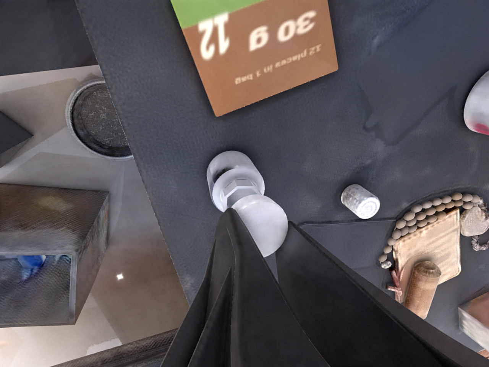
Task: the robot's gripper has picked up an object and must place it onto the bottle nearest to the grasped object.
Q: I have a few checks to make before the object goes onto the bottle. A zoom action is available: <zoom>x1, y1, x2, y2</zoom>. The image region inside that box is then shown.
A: <zoom>190, 170, 290, 270</zoom>
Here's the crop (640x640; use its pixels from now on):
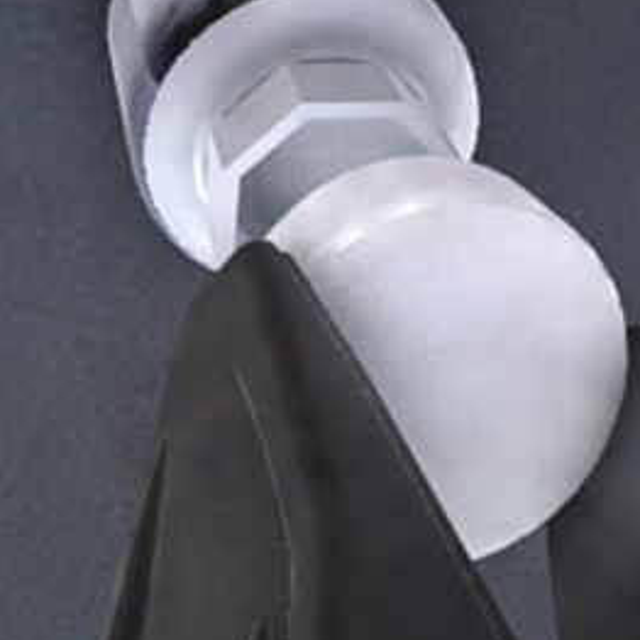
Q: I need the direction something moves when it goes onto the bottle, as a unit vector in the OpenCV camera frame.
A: [-0.22, -0.43, 0.88]
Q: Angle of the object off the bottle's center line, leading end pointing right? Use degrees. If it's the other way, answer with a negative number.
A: -7
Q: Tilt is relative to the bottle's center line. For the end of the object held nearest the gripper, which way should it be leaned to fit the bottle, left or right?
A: left
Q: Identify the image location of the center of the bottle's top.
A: (342, 214)
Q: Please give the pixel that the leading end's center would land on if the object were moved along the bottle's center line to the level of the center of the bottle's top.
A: (345, 203)
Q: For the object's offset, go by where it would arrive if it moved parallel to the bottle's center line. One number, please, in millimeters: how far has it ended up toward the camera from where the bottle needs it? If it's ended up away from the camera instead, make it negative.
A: +0.8 mm
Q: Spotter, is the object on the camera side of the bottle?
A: Yes
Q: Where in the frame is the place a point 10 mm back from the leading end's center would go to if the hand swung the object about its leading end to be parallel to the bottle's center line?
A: (435, 412)
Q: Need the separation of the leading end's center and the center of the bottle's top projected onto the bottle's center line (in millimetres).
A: 18.5 mm
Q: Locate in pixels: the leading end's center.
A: (399, 329)
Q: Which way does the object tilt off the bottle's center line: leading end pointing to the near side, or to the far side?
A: far side
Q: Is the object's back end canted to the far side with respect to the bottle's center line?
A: no
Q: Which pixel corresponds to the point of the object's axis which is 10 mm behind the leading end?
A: (445, 386)
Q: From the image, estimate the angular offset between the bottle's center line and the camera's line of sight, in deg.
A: 33°
